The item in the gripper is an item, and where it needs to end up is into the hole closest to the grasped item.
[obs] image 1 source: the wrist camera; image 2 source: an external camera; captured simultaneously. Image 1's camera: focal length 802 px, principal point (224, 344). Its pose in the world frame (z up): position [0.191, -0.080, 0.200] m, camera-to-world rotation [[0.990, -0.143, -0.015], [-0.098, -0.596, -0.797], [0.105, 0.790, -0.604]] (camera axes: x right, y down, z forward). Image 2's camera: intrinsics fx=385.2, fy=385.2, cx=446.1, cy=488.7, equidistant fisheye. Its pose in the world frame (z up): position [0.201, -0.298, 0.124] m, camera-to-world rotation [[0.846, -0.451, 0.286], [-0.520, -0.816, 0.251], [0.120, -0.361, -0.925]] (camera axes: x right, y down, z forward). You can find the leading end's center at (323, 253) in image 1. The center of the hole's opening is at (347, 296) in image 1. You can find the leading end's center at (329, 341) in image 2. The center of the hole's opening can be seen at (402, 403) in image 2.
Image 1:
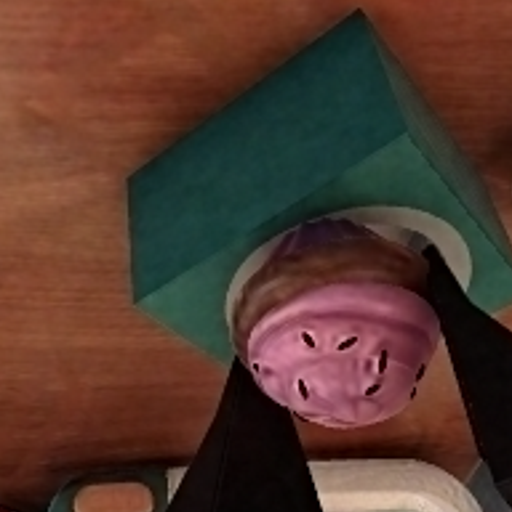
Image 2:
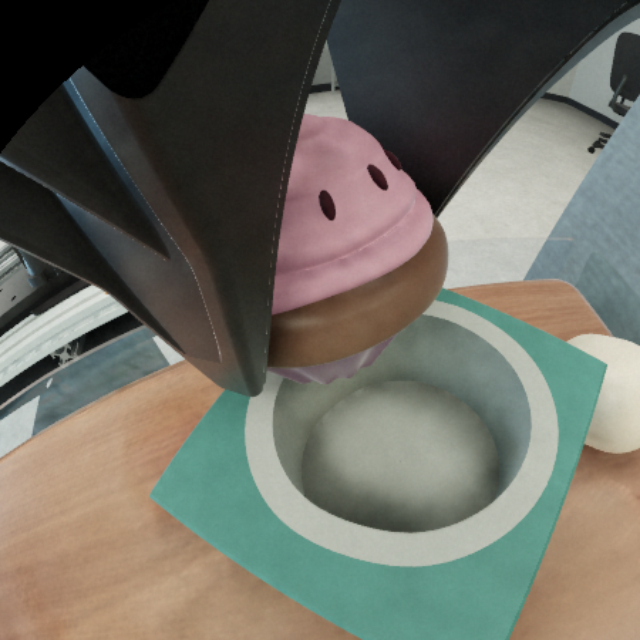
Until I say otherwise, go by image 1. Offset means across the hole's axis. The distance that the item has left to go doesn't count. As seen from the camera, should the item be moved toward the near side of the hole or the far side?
far

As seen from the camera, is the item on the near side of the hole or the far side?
near

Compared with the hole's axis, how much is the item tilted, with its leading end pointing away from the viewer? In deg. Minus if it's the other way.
2

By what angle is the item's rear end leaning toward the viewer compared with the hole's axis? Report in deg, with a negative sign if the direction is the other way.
2

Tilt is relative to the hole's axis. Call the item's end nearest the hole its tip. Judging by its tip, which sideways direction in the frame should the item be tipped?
Left

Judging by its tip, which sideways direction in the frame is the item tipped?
Right
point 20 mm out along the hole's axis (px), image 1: (362, 352)
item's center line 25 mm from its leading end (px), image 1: (338, 326)
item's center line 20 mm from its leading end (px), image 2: (313, 274)
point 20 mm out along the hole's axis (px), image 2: (405, 340)
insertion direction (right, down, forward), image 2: [-0.12, 0.36, 0.92]
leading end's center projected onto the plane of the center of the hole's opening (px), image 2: (330, 349)
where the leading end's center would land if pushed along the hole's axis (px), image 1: (321, 246)

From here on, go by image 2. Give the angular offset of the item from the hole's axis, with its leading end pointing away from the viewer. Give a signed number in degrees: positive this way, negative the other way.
-1
